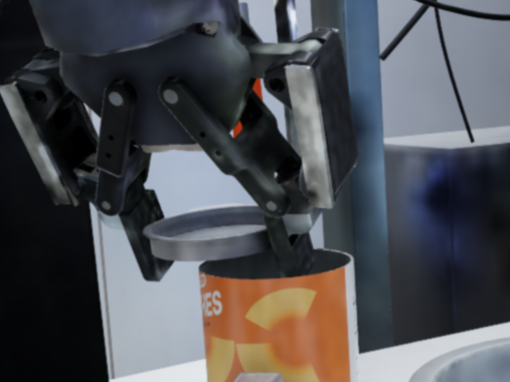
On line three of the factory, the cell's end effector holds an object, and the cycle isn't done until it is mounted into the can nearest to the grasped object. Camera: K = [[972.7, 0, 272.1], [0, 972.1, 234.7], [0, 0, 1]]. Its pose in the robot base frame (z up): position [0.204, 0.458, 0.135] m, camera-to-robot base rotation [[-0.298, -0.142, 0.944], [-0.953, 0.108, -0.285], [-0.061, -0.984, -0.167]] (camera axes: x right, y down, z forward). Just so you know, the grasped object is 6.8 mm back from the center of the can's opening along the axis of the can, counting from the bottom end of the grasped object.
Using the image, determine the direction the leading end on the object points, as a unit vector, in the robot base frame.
[0.04, -0.06, -1.00]

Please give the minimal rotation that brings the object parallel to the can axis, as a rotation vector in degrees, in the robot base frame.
[3, 2, 0]

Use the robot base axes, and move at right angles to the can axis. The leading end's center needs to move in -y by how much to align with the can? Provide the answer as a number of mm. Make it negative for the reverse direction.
17

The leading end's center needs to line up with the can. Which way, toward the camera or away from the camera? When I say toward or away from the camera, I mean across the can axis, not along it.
toward

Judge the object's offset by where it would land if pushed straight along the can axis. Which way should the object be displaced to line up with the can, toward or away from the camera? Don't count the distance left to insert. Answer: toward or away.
toward

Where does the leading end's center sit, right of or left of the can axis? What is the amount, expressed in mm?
left, 22 mm

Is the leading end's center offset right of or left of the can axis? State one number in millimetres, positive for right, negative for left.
-22

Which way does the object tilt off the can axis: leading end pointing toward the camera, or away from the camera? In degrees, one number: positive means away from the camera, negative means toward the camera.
3

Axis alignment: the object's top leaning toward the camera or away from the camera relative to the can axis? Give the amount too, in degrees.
toward, 3°

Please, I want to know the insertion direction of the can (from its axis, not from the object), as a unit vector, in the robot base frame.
[0.00, 0.00, -1.00]

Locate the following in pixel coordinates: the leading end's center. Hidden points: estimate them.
[221, 242]

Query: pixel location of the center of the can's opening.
[276, 263]

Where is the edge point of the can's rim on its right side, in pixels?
[350, 258]

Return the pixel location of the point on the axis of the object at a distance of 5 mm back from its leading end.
[220, 231]

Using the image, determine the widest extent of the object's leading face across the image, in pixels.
140 px

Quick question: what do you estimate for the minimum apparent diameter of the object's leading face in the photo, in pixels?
31 px

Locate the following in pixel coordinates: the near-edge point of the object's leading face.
[220, 259]

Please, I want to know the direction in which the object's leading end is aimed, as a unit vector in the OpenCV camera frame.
[0.11, 0.97, 0.22]

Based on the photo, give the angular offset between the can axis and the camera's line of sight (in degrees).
79°

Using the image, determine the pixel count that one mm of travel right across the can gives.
2.4

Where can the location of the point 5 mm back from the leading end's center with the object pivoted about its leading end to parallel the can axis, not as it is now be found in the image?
[220, 231]

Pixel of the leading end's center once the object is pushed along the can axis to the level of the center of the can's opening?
[222, 258]

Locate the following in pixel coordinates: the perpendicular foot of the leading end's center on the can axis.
[275, 247]
